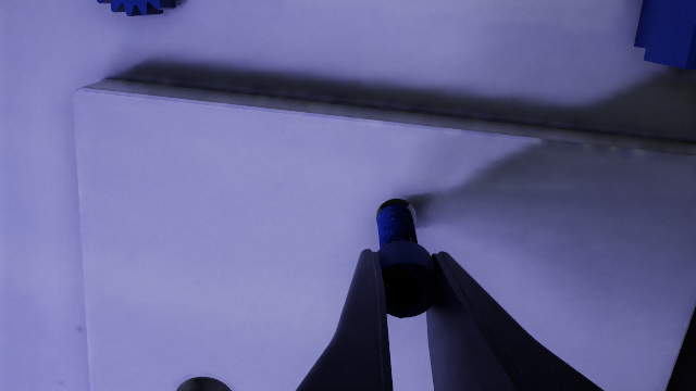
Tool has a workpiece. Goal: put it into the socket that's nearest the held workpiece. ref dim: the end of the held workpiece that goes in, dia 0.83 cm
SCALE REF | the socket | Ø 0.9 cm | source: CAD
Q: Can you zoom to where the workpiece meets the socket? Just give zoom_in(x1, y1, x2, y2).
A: zoom_in(330, 170, 480, 320)
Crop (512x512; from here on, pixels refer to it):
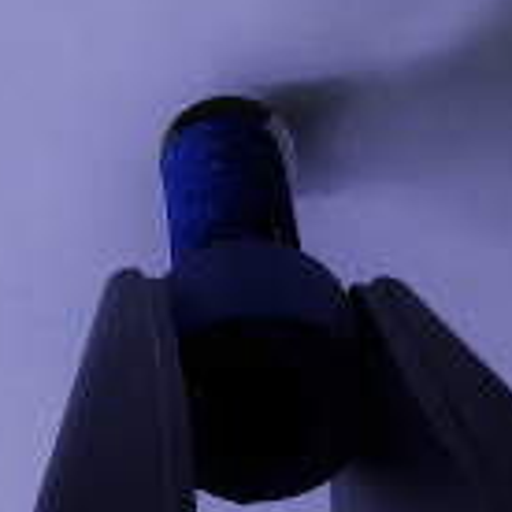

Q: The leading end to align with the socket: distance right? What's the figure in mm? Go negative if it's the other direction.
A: 0.4

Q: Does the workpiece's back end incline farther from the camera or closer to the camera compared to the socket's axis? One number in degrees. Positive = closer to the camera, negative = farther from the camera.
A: -7

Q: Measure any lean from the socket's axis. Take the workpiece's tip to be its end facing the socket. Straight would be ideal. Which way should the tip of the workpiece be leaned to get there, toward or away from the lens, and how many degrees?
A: Away from the lens, 7°

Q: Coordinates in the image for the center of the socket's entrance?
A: (227, 159)

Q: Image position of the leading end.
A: (222, 165)

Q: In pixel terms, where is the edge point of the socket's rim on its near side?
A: (219, 97)

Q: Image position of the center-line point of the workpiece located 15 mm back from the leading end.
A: (237, 284)

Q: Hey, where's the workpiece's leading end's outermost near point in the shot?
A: (215, 111)

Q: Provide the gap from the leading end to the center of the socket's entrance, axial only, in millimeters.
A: 1.4

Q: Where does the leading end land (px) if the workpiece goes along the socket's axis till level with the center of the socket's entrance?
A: (221, 157)

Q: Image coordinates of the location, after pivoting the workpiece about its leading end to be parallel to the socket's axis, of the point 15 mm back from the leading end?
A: (234, 257)

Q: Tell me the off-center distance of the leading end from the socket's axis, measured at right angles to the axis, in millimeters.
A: 0.4
